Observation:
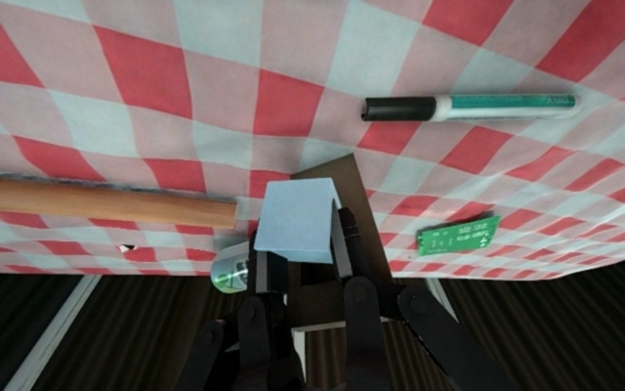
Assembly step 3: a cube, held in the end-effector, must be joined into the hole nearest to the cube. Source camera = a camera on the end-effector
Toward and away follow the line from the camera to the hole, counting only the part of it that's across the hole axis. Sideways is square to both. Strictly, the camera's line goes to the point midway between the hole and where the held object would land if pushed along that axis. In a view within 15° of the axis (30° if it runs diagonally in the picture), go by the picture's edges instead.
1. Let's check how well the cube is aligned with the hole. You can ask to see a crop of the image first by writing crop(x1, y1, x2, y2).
crop(250, 170, 400, 320)
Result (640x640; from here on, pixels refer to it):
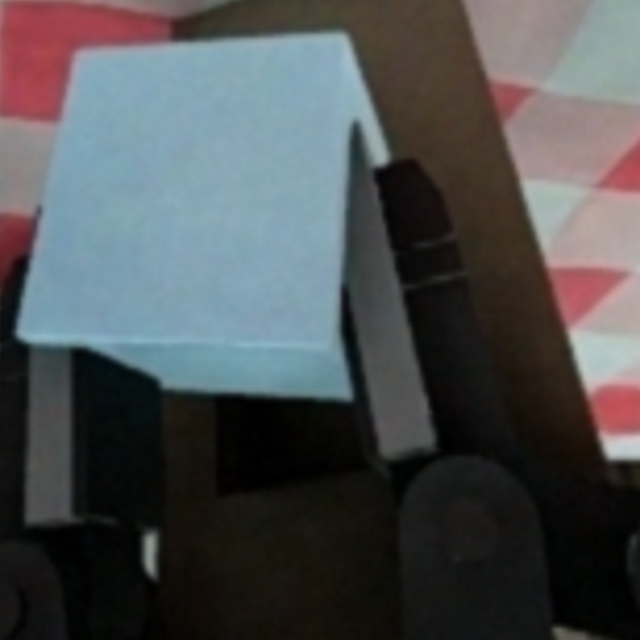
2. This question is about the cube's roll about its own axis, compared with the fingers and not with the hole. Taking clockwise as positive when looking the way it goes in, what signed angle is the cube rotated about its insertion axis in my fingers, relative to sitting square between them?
14°
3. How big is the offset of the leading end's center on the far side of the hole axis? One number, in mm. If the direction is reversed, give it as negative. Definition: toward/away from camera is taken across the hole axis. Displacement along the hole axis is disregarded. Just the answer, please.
10
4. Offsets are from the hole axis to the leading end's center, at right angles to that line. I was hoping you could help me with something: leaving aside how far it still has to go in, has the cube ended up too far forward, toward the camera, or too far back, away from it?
back
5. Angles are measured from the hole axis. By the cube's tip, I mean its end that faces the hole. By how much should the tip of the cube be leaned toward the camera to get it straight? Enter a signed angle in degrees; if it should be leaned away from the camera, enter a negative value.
14°
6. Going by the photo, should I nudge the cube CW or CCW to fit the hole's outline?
Nudge it 13° CCW.
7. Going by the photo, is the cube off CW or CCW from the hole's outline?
It's off 13° CW.
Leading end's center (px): (268, 267)
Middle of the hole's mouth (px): (335, 331)
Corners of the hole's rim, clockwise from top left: (212, 246), (439, 183), (501, 444), (216, 499)
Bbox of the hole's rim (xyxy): [212, 183, 501, 499]
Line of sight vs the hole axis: 30°
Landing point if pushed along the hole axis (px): (289, 293)
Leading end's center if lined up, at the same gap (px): (315, 305)
